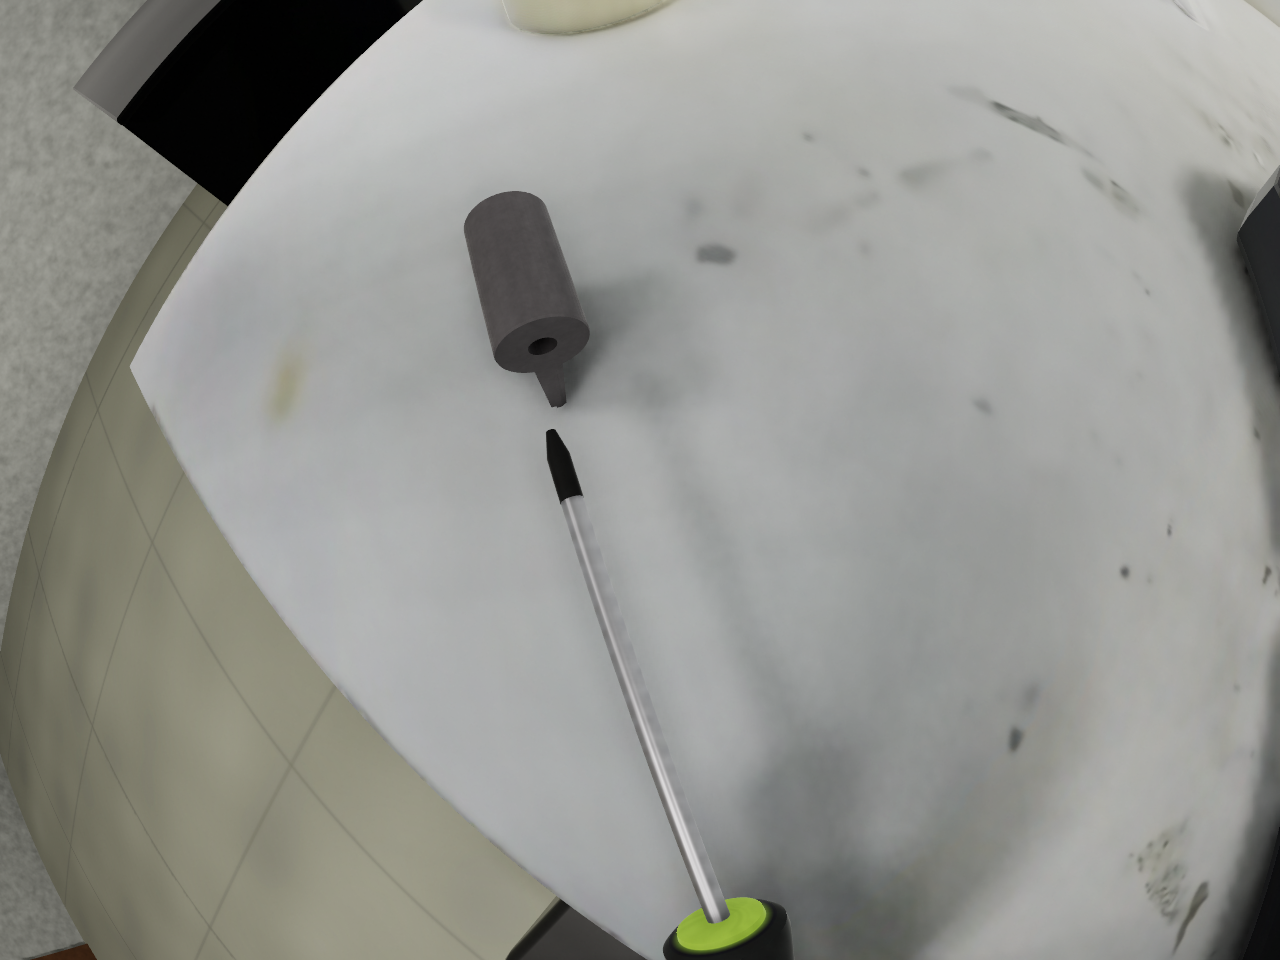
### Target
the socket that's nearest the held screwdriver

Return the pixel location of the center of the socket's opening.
(542, 346)
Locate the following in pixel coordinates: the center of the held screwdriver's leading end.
(550, 429)
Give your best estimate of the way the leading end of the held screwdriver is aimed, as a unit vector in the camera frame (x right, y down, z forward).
[-0.32, -0.90, 0.28]
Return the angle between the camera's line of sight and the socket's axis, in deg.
59°
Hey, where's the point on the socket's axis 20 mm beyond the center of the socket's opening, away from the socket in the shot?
(567, 427)
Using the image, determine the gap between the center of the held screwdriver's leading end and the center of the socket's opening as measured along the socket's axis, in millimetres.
21.4 mm
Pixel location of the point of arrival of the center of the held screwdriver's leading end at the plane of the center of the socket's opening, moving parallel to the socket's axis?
(523, 339)
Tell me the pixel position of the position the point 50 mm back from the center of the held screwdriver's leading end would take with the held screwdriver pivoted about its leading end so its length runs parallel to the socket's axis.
(631, 683)
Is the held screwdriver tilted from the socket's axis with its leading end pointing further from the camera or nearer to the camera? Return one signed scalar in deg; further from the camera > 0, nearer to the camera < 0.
1
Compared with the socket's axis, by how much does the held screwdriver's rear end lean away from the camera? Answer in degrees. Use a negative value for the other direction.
-1
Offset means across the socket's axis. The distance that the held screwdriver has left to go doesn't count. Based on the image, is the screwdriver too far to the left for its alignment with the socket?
Yes
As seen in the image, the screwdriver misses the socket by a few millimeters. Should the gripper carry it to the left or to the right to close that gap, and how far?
To the right, 3.5 mm
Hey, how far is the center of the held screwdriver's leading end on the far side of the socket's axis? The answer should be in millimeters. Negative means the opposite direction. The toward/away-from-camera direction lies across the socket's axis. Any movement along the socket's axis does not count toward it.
-5.0
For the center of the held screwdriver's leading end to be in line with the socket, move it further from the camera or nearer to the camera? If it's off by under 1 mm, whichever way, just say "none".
Further
